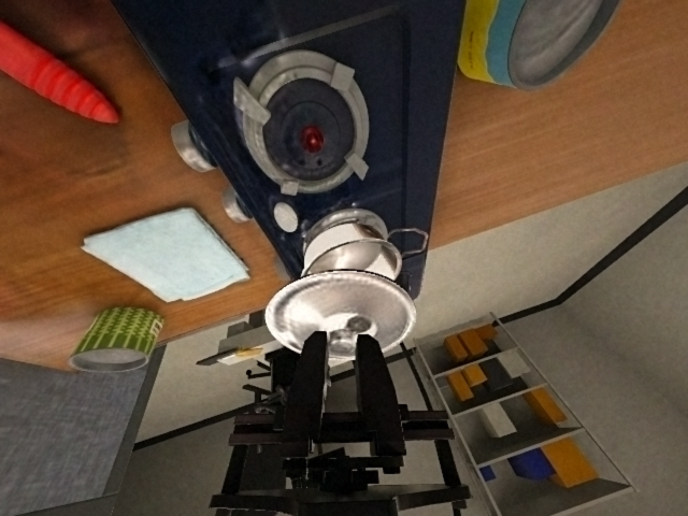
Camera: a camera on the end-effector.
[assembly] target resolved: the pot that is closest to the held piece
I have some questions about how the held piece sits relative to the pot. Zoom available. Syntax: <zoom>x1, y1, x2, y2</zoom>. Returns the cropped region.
<zoom>120, 140, 430, 450</zoom>
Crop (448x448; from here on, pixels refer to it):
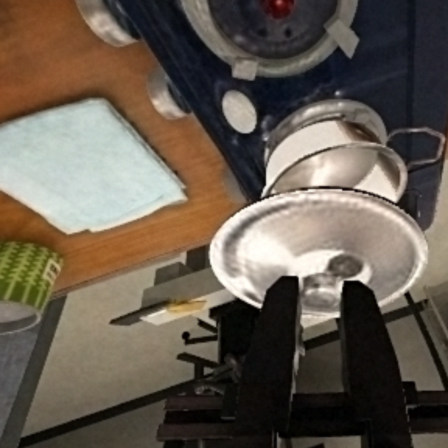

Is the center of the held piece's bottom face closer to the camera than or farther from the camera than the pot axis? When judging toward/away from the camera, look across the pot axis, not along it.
closer

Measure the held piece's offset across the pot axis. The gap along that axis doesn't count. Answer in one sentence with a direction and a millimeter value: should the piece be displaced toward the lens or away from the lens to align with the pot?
It should be displaced 22.1 mm away from the lens.

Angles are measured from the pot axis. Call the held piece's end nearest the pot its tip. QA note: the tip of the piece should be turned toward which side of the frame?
Left

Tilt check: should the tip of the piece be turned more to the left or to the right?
left

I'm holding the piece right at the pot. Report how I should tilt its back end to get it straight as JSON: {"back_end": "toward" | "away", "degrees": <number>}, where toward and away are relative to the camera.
{"back_end": "away", "degrees": 10}

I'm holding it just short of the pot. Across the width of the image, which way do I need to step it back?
To the right.

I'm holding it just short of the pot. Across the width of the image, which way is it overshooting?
To the left.
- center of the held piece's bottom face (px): [320, 264]
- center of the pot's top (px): [335, 201]
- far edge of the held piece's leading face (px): [336, 314]
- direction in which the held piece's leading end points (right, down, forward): [-0.02, -0.62, 0.78]
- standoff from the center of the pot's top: 45.7 mm
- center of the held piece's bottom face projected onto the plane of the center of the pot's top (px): [300, 188]
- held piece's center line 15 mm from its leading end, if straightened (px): [329, 297]
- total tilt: 16°
